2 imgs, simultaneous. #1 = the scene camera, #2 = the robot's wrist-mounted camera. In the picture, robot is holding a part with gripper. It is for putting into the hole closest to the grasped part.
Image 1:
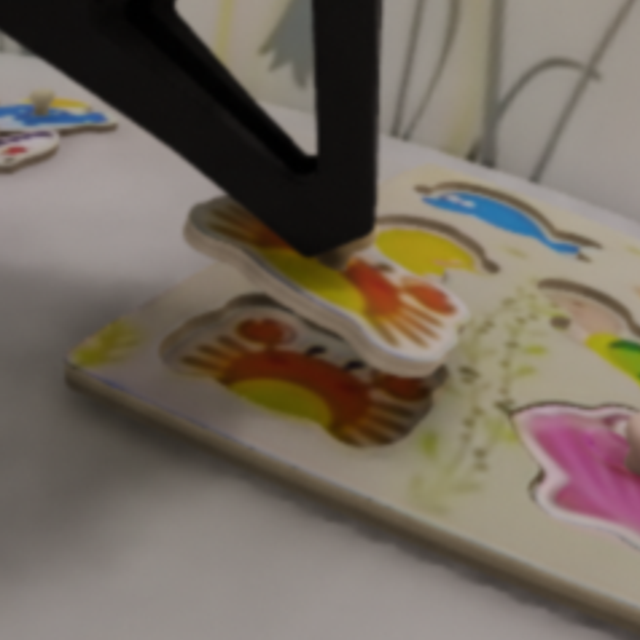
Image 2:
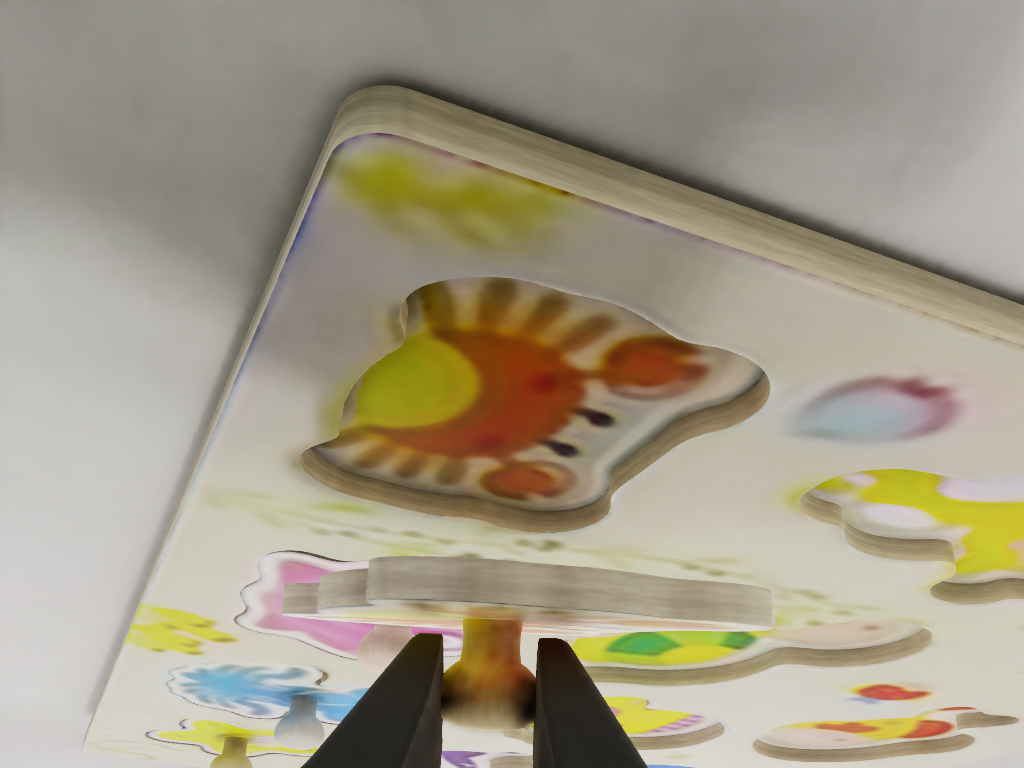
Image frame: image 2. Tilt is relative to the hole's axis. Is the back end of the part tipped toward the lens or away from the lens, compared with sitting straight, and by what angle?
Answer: Away from the lens, 14.6°
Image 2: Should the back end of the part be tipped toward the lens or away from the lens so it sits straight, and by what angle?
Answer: Toward the lens, 14.6°
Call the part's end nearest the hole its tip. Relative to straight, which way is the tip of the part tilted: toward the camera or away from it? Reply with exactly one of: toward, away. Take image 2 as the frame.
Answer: toward
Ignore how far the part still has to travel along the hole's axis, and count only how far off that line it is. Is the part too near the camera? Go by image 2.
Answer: No
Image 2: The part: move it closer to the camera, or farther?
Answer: Closer
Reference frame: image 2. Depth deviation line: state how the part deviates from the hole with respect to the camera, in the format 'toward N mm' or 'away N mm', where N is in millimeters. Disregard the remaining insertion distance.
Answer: away 1.8 mm
